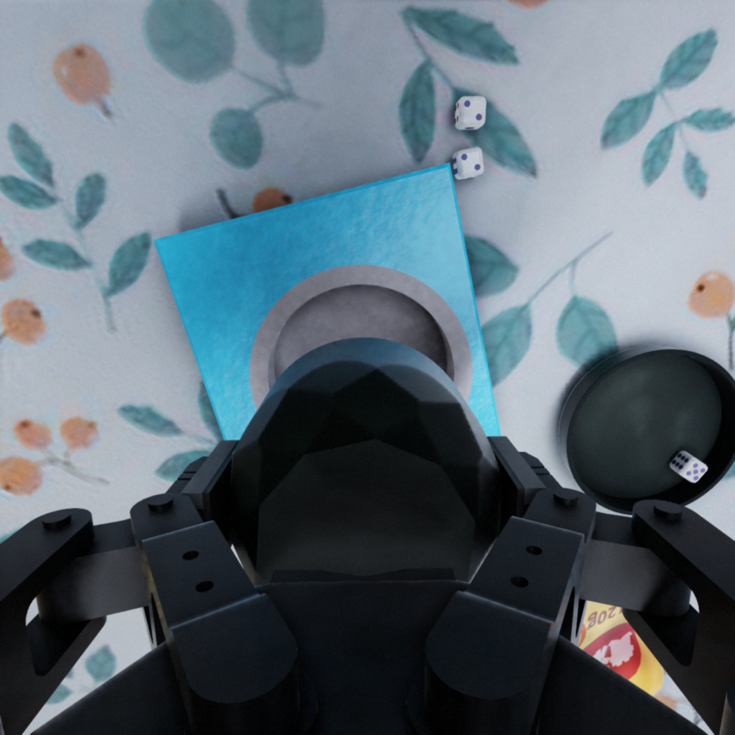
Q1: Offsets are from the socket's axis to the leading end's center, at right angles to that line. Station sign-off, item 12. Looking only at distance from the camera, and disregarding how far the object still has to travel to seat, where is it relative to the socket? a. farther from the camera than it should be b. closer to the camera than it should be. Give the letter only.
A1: a
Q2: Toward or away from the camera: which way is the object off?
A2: Away from the camera
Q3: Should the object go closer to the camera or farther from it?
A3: Closer
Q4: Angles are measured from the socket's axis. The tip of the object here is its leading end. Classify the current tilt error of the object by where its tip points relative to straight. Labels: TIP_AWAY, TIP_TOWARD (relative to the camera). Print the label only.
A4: TIP_AWAY
